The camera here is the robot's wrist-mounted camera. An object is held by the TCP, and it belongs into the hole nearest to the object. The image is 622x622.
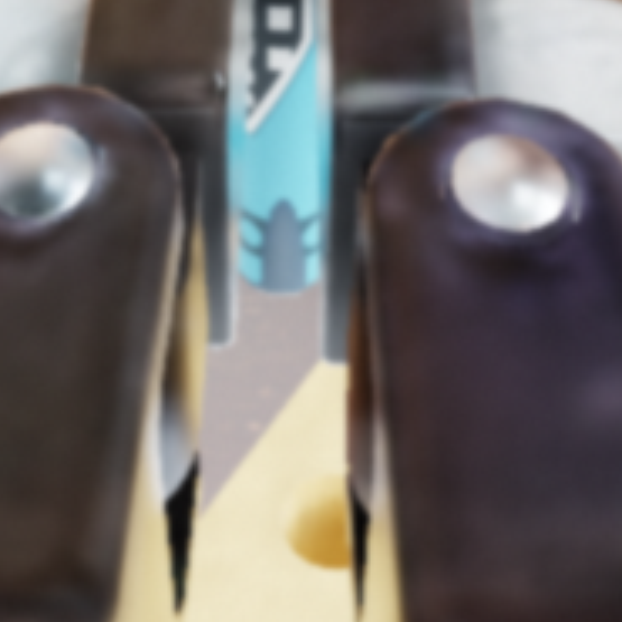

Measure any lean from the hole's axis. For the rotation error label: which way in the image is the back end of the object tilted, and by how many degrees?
Right, 2°

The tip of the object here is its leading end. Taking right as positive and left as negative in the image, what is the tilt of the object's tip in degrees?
-2°

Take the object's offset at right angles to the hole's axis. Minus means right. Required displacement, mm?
-4 mm

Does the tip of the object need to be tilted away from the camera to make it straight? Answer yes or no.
no

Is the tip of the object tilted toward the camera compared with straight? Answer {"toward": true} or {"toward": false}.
{"toward": false}

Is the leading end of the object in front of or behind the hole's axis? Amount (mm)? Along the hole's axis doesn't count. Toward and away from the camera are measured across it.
behind, 3 mm

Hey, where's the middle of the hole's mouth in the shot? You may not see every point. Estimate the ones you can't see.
(335, 520)

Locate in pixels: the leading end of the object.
(281, 269)

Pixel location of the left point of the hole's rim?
(280, 520)

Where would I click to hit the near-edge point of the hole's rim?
(336, 569)

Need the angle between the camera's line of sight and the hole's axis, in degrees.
36 degrees

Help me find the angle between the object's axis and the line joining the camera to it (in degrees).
38 degrees

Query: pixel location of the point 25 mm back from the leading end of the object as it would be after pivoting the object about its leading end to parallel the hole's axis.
(274, 34)

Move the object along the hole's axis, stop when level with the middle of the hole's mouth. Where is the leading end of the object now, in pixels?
(288, 489)
